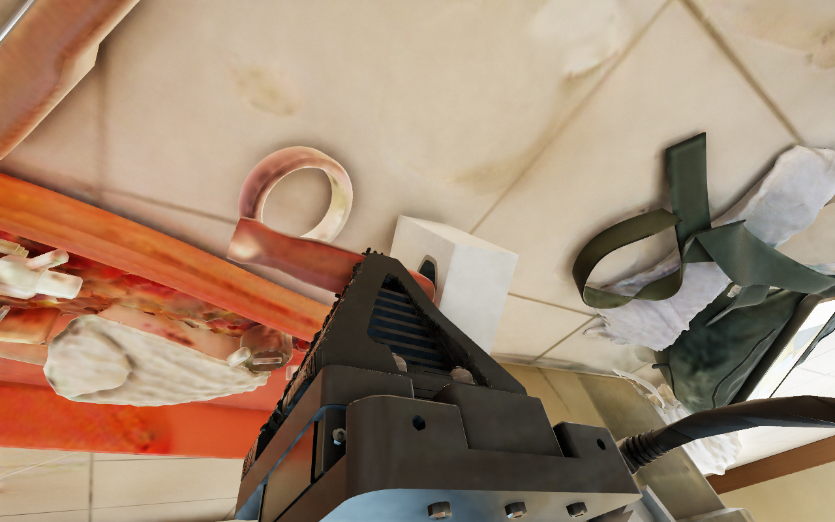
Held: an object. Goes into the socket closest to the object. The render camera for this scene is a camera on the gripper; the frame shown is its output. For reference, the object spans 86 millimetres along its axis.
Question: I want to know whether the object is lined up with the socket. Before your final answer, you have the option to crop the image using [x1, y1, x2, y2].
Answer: [210, 130, 490, 410]
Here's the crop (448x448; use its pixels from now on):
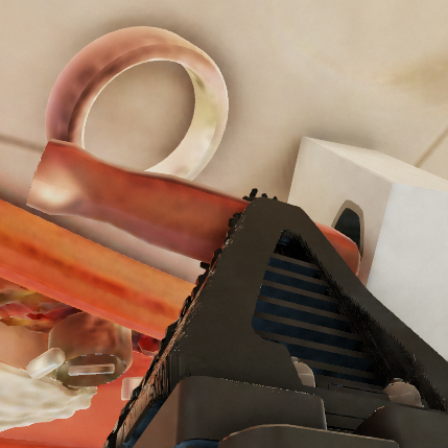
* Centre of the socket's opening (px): [345, 241]
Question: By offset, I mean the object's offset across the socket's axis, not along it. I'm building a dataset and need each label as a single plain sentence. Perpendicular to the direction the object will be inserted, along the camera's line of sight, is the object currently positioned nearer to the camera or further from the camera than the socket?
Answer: It is positioned nearer to the camera.
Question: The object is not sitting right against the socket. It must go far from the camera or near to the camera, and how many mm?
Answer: Far from the camera, by 10 mm.
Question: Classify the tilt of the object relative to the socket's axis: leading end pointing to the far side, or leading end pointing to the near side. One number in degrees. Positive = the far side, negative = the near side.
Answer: 1
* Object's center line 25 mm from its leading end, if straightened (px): [270, 260]
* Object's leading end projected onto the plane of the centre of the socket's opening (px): [356, 269]
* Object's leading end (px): [352, 268]
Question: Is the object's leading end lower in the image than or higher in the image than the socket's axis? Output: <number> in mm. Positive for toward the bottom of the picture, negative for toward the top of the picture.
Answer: 8
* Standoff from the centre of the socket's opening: 1 mm
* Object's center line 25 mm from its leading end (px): [273, 244]
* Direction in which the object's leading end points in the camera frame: [0.87, 0.31, 0.39]
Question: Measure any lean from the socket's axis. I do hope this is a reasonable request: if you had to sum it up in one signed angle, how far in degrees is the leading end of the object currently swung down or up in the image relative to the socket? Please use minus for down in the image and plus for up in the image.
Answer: -10°
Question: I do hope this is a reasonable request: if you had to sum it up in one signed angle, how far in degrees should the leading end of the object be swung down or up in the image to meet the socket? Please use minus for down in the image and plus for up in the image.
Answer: +10°
